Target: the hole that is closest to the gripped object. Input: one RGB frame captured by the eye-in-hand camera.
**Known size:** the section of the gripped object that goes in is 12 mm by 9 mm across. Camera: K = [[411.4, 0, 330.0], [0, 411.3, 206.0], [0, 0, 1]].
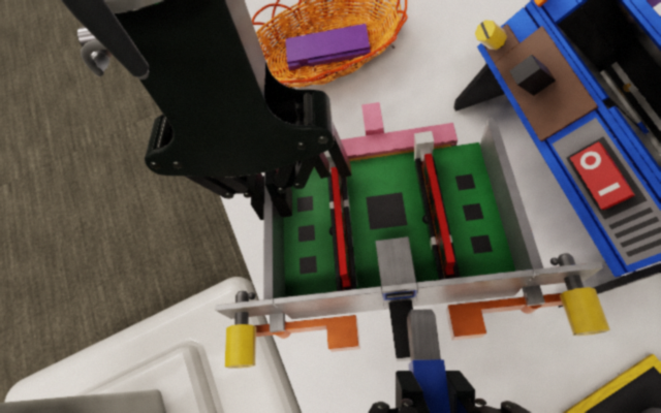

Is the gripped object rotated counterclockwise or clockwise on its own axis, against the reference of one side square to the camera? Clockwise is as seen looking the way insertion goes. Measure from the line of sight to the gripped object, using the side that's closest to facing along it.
clockwise
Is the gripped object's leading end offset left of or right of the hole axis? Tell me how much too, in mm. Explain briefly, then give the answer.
Leading end at [420, 311], hole at [400, 295]
Gap along the axis ≈ 9.1 mm
Pushed straight in, it lands at [417, 292]
Its miss has a component of 17.3 px right
Scale that way ≈ 2.05 px/mm
Offset = 17.3 / 2.05 = 8.4 mm
=> 8.4 mm right
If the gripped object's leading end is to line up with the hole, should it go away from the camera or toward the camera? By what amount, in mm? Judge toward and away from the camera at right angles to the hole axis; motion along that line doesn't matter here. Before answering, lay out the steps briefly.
Leading end at [420, 311], hole at [400, 295]
Gap along the axis ≈ 9.1 mm
Pushed straight in, it lands at [417, 292]
Its miss has a component of 1.1 px toward the camera
Scale that way ≈ 0.51 px/mm
Offset = 1.1 / 0.51 = 2.2 mm
=> 2.2 mm away
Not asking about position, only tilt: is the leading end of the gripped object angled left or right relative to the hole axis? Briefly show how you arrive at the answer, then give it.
Leading end at [420, 311]
30 mm back along its center line: [427, 378]
If it were straight, that would be at [431, 378]
The difference has a component of 3.6 px left
At about 2.28 px/mm, that's 3.6 / 2.28 = 1.6 mm
Its rear end leans asin(1.6 / 30) = 3° that way, so its leading end points right
=> right
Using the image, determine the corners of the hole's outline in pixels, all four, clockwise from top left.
[386, 294], [413, 291], [413, 296], [387, 299]
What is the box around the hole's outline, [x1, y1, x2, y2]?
[386, 291, 413, 299]
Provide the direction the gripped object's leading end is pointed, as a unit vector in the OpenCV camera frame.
[-0.01, -0.88, 0.48]
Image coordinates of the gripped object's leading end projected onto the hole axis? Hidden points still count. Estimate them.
[402, 313]
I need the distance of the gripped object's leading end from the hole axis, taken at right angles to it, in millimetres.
8.7
